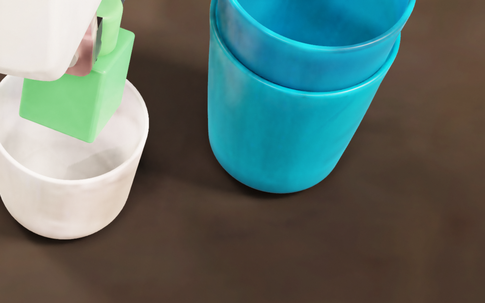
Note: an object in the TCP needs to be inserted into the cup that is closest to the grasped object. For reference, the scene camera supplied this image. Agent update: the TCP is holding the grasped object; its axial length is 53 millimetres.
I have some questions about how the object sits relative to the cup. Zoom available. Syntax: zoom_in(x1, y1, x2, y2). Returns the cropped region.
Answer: zoom_in(0, 0, 250, 250)
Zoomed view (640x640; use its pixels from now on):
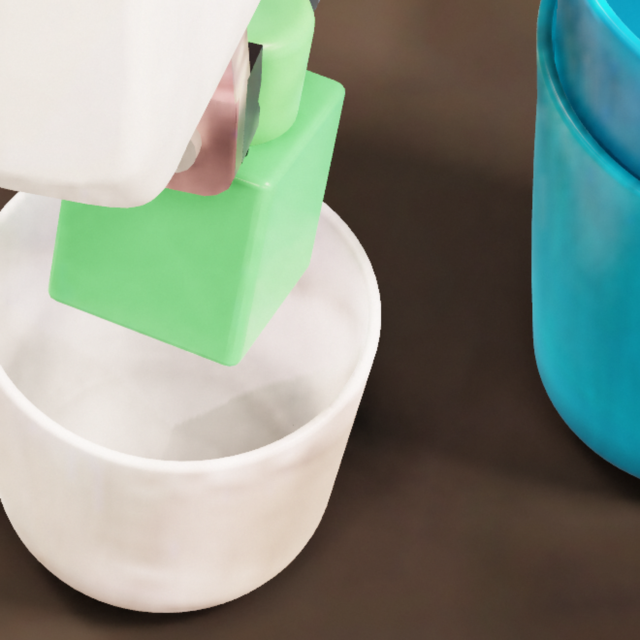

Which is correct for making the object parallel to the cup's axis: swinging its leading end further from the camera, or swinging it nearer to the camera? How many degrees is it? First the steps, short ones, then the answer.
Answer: Leading end at (180, 282)
10 mm back along its center line: (189, 230)
If it were straight, that would be at (182, 242)
The difference has a component of 13.6 px further from the camera
At about 5.22 px/mm, that's 13.6 / 5.22 = 2.6 mm
Its top leans asin(2.6 / 10) = 15° that way, so its leading end points nearer to the camera
Answer: Further, 15°

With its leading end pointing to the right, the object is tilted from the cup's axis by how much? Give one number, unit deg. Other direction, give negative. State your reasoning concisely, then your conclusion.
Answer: Leading end at (180, 282)
10 mm back along its center line: (189, 230)
If it were straight, that would be at (182, 242)
The difference has a component of 5.6 px to the right
At about 6.66 px/mm, that's 5.6 / 6.66 = 0.8 mm
Its top leans asin(0.8 / 10) = 5° that way, so its leading end points to the left
Answer: -5

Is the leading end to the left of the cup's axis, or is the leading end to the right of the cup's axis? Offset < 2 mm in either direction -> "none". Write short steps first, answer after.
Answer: Leading end at (180, 282), cup at (176, 301)
Gap along the axis ≈ 5.2 mm
Pushed straight in, it lands at (178, 302)
Its miss has a component of 2.1 px to the right
Scale that way ≈ 6.53 px/mm
Offset = 2.1 / 6.53 = 0.3 mm
Answer: none

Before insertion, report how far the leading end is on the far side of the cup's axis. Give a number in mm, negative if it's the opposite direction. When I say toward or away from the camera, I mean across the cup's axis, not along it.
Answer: -0.2

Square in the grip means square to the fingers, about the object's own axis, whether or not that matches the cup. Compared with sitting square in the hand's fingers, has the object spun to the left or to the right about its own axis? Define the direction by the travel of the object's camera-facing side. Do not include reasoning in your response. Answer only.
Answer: Left
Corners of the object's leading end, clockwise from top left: (127, 194), (312, 264), (234, 374), (42, 300)
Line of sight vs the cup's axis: 37°
